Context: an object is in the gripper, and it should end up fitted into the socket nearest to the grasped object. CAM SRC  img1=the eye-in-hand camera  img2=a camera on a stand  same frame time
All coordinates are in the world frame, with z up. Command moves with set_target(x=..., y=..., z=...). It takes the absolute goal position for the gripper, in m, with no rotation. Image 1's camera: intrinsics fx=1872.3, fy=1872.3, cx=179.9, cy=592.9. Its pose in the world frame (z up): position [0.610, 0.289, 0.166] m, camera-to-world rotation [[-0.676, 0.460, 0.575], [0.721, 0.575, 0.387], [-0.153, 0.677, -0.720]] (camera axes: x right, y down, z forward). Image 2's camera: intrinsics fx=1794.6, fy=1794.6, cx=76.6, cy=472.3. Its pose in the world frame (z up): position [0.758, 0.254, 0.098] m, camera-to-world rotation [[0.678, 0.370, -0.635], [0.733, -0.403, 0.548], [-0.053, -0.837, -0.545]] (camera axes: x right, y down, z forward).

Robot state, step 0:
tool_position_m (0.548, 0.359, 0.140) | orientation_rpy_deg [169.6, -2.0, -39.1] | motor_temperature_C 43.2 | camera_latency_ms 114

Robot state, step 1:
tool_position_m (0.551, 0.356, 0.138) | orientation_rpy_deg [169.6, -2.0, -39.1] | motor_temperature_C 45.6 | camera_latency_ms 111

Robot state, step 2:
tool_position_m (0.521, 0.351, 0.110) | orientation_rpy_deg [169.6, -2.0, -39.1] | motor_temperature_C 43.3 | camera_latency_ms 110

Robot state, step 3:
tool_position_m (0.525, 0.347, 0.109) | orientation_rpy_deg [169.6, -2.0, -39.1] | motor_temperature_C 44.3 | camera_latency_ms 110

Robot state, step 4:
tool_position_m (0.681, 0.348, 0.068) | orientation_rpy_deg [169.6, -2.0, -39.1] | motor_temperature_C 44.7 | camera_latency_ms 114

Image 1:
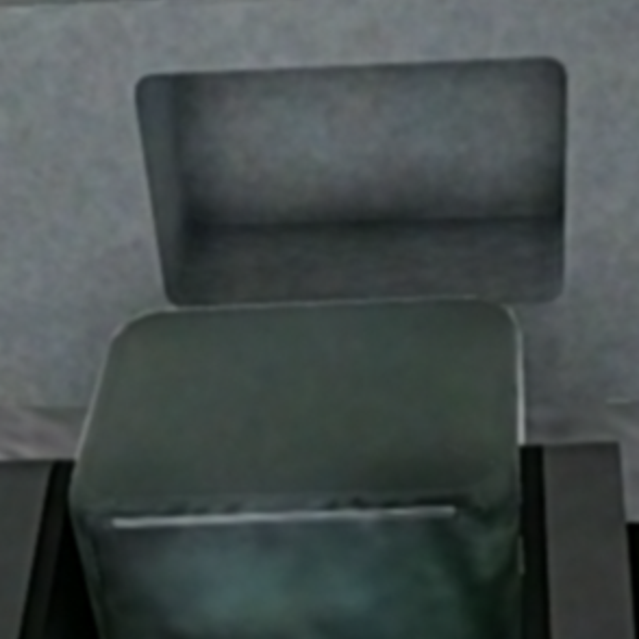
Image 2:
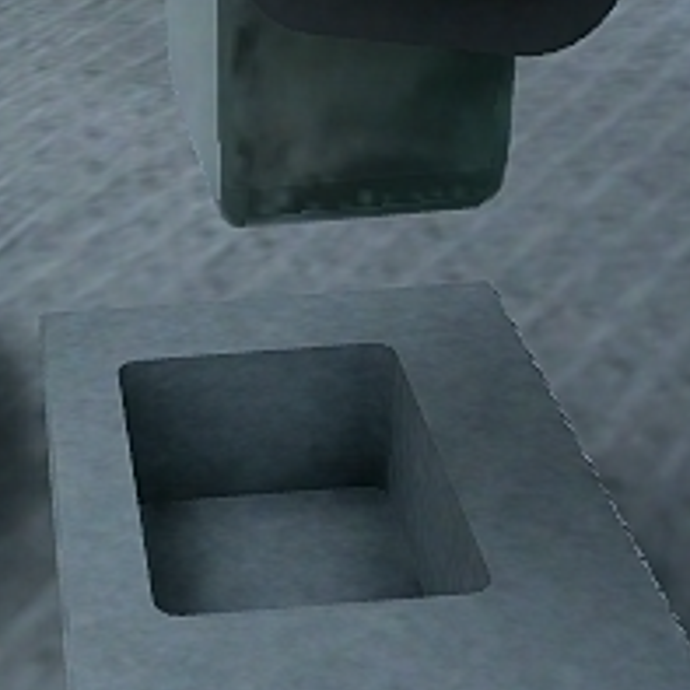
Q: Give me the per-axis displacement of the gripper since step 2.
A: (0.160, -0.003, -0.042)
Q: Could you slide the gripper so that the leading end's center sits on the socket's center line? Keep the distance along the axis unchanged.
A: set_target(x=0.680, y=0.346, z=0.068)
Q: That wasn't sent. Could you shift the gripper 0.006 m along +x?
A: set_target(x=0.687, y=0.348, z=0.068)
